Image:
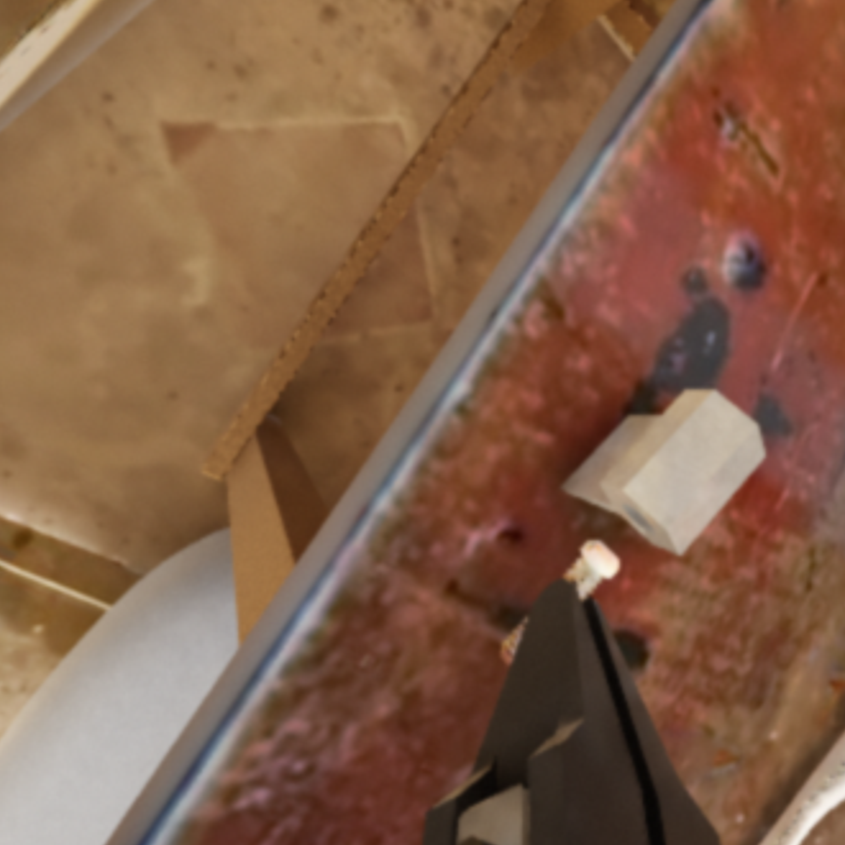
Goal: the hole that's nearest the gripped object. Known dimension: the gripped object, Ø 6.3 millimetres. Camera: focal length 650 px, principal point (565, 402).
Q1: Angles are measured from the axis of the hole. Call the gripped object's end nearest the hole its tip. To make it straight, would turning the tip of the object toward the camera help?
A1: No

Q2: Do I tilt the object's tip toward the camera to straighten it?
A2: No.
